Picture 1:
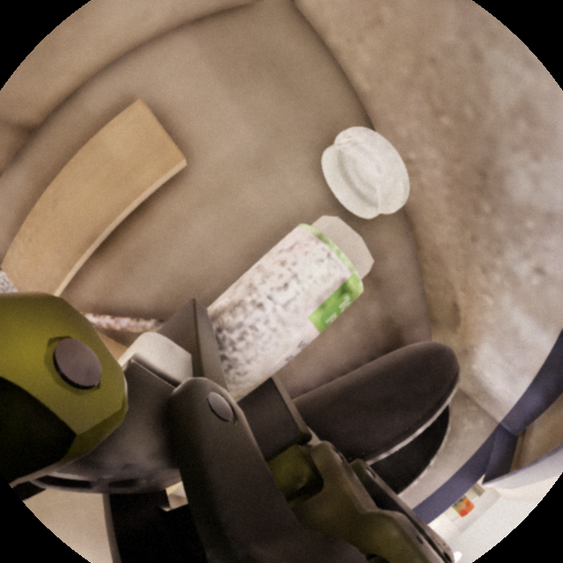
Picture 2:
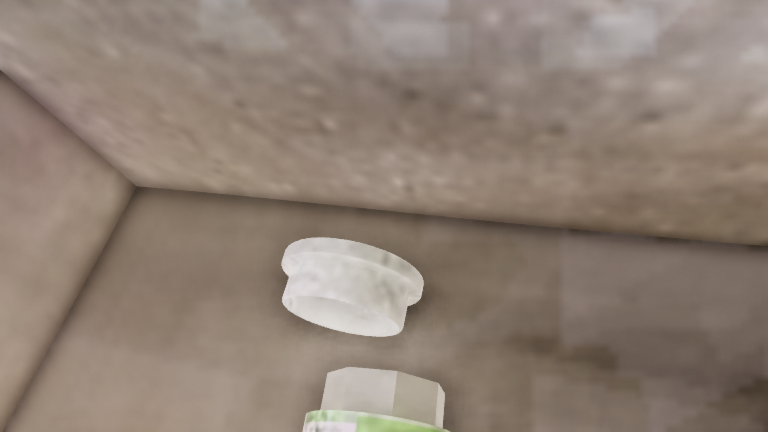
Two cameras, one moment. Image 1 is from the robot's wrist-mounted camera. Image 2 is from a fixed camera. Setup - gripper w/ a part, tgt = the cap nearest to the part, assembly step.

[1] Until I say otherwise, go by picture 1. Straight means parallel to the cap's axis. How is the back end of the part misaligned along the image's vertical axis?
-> Tilted down
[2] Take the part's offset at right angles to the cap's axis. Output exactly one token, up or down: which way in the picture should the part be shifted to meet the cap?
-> up
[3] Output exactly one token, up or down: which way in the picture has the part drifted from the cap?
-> down
